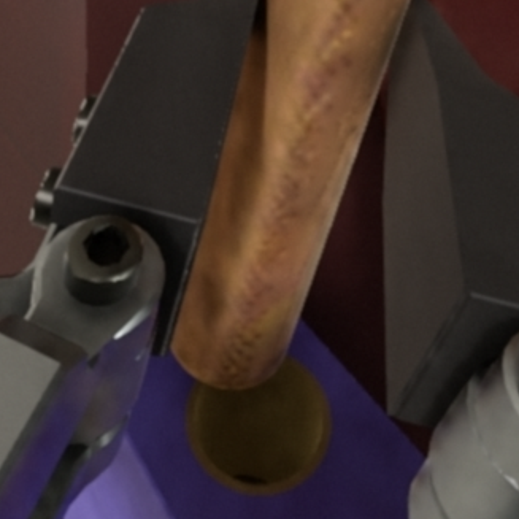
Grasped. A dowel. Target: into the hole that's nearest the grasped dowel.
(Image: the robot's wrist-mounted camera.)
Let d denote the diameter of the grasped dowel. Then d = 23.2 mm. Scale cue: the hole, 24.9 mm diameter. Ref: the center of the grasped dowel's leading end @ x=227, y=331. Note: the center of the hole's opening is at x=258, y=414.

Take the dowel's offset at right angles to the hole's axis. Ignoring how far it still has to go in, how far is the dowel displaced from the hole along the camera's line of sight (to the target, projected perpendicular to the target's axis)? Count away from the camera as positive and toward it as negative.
+1.4 mm

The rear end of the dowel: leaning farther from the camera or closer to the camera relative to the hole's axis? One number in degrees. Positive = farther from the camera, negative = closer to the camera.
-1

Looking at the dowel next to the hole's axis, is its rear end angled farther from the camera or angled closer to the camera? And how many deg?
Closer, 1°

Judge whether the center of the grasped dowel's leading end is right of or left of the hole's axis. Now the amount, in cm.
Left, 0.80 cm

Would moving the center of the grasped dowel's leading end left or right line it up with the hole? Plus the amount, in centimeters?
Right, 0.80 cm

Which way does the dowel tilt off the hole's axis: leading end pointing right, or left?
Left

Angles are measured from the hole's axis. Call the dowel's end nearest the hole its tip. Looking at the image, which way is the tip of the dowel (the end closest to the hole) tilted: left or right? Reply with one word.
left

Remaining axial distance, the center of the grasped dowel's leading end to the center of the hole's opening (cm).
1.80 cm

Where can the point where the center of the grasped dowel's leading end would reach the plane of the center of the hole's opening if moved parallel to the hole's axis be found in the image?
x=219, y=401

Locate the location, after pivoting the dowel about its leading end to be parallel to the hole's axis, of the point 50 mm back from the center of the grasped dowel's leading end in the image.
x=252, y=101

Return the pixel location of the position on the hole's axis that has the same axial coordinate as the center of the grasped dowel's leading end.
x=268, y=343
